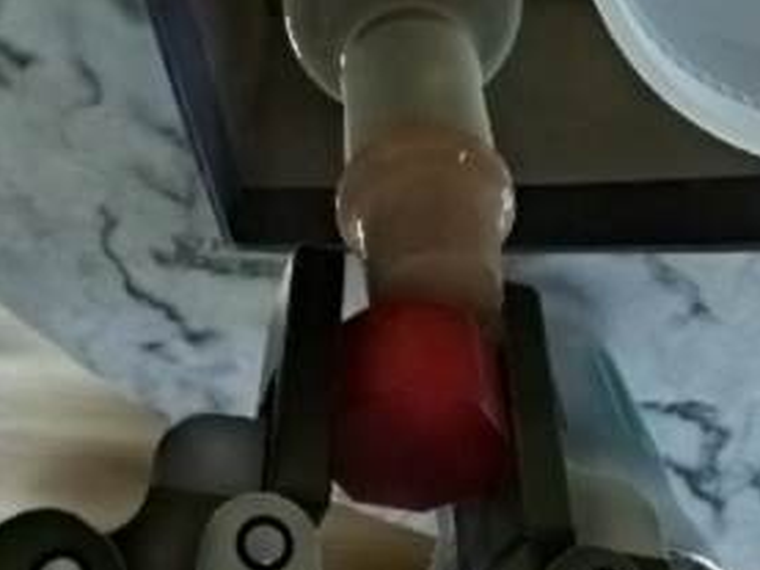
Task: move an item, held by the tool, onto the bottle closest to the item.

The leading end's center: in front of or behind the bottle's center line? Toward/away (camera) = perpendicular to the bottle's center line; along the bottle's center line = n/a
Behind

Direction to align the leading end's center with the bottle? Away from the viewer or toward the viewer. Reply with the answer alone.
Toward

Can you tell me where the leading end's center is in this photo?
(407, 363)

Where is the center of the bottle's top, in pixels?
(435, 301)

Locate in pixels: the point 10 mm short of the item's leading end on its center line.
(412, 422)

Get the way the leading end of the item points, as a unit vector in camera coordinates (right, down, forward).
[0.00, -0.60, 0.80]

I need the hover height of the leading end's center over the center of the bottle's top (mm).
2.3

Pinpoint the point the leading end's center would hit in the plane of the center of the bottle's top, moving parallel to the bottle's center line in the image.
(406, 350)

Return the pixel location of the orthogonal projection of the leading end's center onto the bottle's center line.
(437, 313)
